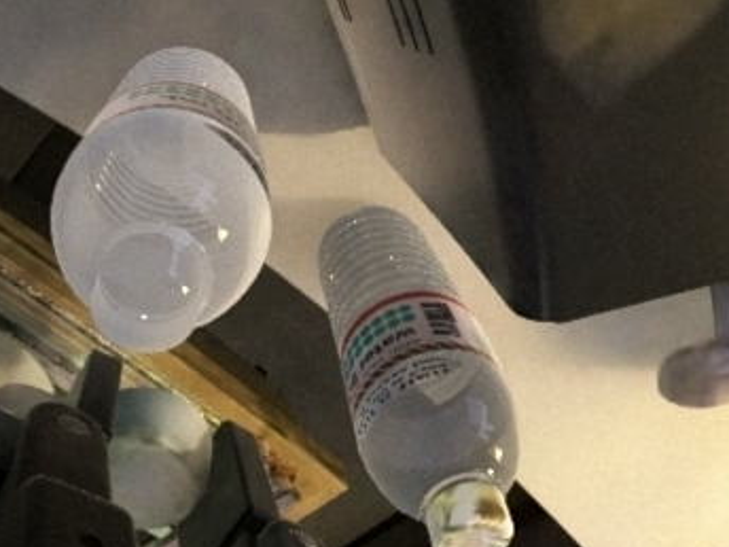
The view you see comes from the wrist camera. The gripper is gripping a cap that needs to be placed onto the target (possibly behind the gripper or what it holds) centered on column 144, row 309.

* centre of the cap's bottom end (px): [147, 441]
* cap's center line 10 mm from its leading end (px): [140, 472]
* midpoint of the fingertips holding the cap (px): [152, 428]
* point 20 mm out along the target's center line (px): [134, 363]
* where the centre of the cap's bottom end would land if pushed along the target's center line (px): [156, 372]
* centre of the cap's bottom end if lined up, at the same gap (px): [132, 373]
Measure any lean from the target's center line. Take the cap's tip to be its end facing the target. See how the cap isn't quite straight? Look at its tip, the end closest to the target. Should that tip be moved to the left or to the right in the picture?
Left
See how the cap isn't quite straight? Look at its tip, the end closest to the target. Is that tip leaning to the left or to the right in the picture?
Right
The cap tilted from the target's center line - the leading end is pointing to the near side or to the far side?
far side
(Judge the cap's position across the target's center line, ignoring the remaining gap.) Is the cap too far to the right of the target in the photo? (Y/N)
Y
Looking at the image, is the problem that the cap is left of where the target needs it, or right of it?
It's right of it.
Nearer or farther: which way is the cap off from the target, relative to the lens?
Farther
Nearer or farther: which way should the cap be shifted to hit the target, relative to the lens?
Nearer
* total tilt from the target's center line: 6°
